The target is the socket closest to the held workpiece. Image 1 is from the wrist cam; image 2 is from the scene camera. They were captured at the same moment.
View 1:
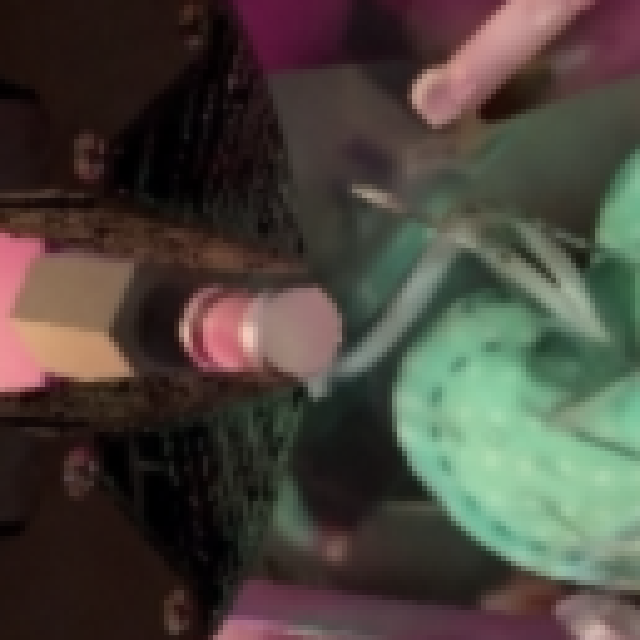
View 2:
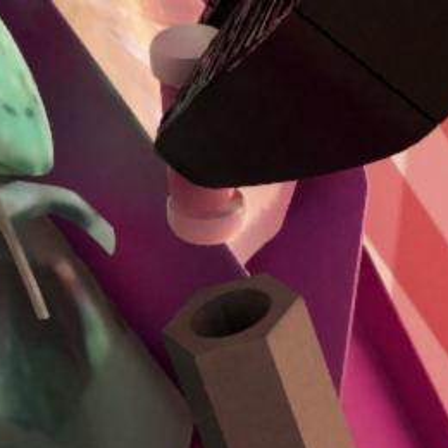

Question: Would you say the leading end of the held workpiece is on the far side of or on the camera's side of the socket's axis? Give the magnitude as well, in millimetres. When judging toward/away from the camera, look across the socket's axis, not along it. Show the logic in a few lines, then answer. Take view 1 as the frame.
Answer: View 1: leading end at [218, 328], socket at [173, 324]
View 2: leading end at [208, 226], socket at [230, 313]
Let g be the gap along the axis, d the offset away from view 1's camera, and s the offset downward in view 1
s ≈ -0.4 mm
In view 1 it looks 6.9 mm out along the axis: 0.49 g + 0.87 d = 6.9
In view 2 it looks 14.3 mm out along the axis: 0.87 g + 0.21 d + 0.45 s = 14.3
Solving: g = 17.0 mm, d = -1.7 mm
Answer: camera's side, 1.7 mm
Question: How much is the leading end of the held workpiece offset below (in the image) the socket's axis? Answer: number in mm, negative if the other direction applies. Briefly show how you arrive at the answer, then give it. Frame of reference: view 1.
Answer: Leading end at [218, 328], socket at [173, 324]
Gap along the axis ≈ 17.1 mm
Pushed straight in, it lands at [164, 320]
Its miss has a component of 2.4 px up in the image
Scale that way ≈ 6.32 px/mm
Offset = 2.4 / 6.32 = 0.4 mm
Answer: -0.4
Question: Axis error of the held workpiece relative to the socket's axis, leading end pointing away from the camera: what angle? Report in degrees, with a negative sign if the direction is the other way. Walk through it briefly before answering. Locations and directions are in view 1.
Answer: If it were straight, the held workpiece would be seen about 31° from end-on
It's seen about 16° from end-on
Its rear end leans 31 - 16 = 15° towards the camera, so its leading end points away from the camera
Answer: 15
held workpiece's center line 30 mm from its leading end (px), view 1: [278, 340]
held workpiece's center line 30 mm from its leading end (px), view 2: [200, 61]
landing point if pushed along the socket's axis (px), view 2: [239, 313]
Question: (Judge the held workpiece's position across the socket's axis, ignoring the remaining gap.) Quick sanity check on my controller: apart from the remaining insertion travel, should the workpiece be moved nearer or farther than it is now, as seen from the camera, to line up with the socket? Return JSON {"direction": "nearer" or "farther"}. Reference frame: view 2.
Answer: {"direction": "farther"}
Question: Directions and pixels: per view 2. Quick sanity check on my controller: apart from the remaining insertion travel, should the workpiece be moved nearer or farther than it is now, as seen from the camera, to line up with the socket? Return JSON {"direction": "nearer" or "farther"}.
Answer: {"direction": "farther"}
